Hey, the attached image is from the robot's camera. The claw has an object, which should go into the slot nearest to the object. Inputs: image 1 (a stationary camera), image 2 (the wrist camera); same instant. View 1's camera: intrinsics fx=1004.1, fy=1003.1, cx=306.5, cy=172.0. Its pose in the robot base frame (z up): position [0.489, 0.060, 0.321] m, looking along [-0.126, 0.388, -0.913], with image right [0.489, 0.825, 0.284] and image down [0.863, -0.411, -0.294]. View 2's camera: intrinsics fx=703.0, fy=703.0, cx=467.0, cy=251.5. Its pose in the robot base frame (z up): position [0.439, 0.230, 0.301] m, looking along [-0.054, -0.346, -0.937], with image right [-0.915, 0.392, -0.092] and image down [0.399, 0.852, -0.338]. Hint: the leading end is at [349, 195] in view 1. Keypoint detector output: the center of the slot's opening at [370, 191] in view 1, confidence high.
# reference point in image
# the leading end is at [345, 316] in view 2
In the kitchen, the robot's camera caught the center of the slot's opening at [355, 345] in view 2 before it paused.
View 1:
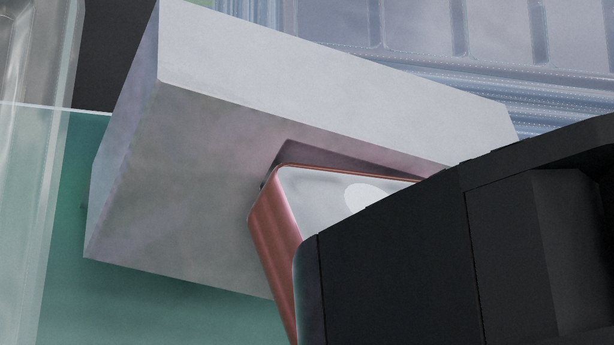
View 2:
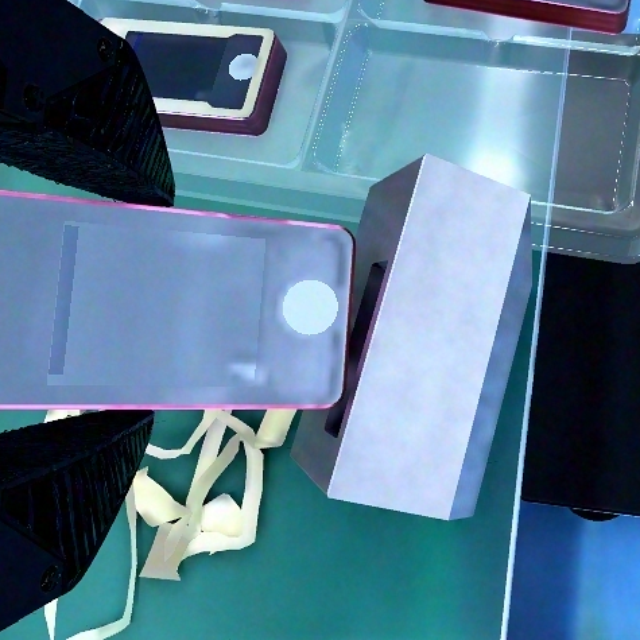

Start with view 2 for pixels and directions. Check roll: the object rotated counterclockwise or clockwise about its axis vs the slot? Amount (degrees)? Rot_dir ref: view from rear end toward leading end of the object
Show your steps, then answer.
Across its leading end, its midline runs from [339, 399] to [351, 235]
Matched to the slot, that would run from [340, 399] to [351, 235]
So it's rolled about 1° clockwise
Answer: 1 degree clockwise
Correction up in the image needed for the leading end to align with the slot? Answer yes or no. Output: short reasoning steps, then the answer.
Leading end at [345, 316], slot at [355, 345]
Gap along the axis ≈ 6.0 mm
Pushed straight in, it lands at [364, 321]
Its miss has a component of 25.5 px up in the image
Scale that way ≈ 3.37 px/mm
Offset = 25.5 / 3.37 = 7.6 mm
Answer: no
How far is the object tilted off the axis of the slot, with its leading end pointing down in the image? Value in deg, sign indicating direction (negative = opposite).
-13
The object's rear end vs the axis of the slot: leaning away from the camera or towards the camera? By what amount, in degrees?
1 degree towards
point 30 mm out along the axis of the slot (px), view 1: [389, 280]
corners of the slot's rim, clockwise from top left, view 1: [285, 137], [479, 193], [446, 240], [257, 190]
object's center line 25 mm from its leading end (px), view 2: [258, 311]
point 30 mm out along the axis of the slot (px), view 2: [256, 318]
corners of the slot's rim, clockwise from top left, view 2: [372, 263], [388, 259], [336, 439], [323, 429]
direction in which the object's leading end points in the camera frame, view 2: [0.91, 0.09, 0.40]
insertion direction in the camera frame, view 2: [0.88, 0.31, 0.36]
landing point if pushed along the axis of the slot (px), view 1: [346, 178]
